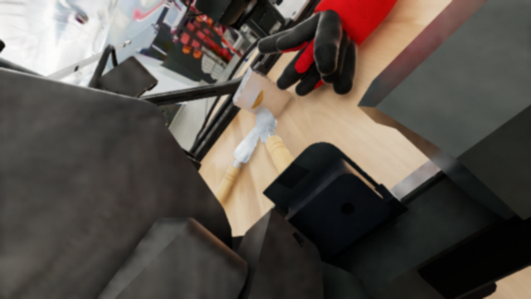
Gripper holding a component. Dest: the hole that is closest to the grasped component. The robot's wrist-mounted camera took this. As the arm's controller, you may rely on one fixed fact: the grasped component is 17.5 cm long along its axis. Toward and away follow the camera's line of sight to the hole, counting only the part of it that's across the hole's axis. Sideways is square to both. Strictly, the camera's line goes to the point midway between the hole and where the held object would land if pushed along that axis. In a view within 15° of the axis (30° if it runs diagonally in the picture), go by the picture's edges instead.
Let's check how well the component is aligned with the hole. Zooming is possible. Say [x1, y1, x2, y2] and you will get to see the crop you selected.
[190, 50, 290, 150]
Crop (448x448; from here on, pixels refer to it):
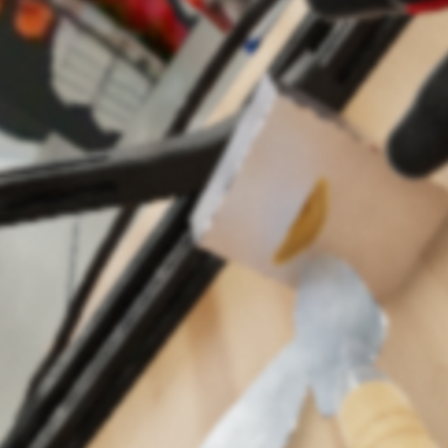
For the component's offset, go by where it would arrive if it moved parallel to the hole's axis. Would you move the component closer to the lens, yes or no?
Yes
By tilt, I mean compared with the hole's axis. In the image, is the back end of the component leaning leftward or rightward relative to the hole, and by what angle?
Rightward, 3°
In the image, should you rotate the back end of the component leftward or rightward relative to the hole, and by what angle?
Leftward, 3°
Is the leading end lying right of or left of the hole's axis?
Left
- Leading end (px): (303, 266)
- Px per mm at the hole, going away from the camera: 3.0
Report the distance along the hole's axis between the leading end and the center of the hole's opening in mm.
Hard to tell from this far: about 0 to 18 mm. A closer look would help.
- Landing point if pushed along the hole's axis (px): (302, 263)
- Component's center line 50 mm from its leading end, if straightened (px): (338, 350)
